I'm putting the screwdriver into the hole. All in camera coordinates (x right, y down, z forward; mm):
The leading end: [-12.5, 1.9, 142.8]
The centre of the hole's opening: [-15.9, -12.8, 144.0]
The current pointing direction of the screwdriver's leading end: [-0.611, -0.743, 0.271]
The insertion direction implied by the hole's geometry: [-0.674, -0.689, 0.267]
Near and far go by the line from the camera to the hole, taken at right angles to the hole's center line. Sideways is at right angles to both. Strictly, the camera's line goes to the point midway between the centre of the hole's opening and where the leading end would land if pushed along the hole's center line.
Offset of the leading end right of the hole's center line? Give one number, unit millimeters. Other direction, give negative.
-7.8

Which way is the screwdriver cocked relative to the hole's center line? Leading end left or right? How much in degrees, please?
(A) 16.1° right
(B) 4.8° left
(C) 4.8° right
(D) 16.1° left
C

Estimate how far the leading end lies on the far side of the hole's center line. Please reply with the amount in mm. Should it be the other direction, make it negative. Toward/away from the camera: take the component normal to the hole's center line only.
2.6
